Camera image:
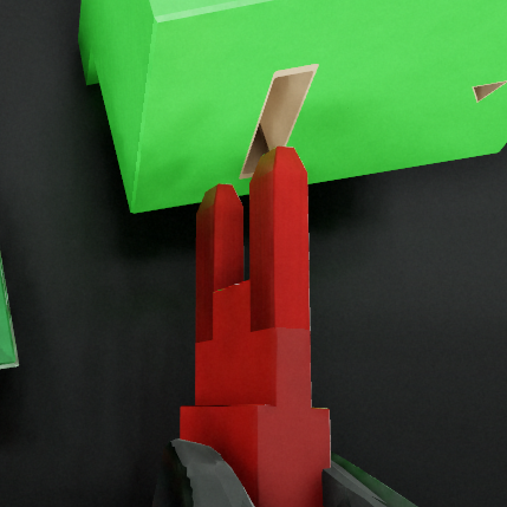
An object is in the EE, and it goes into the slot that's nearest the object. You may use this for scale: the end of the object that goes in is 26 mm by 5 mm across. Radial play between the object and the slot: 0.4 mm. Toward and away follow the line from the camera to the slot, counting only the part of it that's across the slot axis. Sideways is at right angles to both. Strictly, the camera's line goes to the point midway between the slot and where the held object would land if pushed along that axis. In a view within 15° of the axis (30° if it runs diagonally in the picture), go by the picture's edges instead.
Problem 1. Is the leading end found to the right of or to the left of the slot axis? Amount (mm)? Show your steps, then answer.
Leading end at (246, 170), slot at (274, 127)
Gap along the axis ≈ 11.2 mm
Pushed straight in, it lands at (227, 112)
Its miss has a component of 40.0 px to the left
Scale that way ≈ 6.79 px/mm
Offset = 40.0 / 6.79 = 5.9 mm
Answer: left, 5.9 mm
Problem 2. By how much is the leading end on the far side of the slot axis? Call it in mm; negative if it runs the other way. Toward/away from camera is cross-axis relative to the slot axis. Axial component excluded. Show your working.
Leading end at (246, 170), slot at (274, 127)
Gap along the axis ≈ 11.2 mm
Pushed straight in, it lands at (227, 112)
Its miss has a component of 30.5 px nearer to the camera
Scale that way ≈ 3.3 px/mm
Offset = 30.5 / 3.3 = 9.2 mm
Answer: -9.2
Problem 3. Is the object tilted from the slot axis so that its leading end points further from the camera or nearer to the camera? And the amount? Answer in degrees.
nearer, 11°
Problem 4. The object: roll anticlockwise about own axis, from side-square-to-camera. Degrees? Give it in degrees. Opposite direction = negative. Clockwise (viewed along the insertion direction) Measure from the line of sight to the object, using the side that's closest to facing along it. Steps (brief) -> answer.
Across its leading end, its midline runs from (235, 169) to (257, 171)
Square to the camera, that would run from (233, 171) to (258, 169)
So it's rolled about 26° clockwise
Answer: -26
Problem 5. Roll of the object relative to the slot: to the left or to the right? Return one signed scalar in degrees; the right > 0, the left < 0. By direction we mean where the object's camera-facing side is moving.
14
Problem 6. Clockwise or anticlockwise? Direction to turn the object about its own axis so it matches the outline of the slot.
anticlockwise
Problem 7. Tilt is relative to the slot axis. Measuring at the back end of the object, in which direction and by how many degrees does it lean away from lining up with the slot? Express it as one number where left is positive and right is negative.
+16°
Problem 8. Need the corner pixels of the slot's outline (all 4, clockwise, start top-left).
(274, 77), (314, 70), (275, 169), (241, 174)
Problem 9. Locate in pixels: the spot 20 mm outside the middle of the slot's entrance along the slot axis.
(310, 231)
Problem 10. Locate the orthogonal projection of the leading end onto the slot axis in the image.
(294, 184)
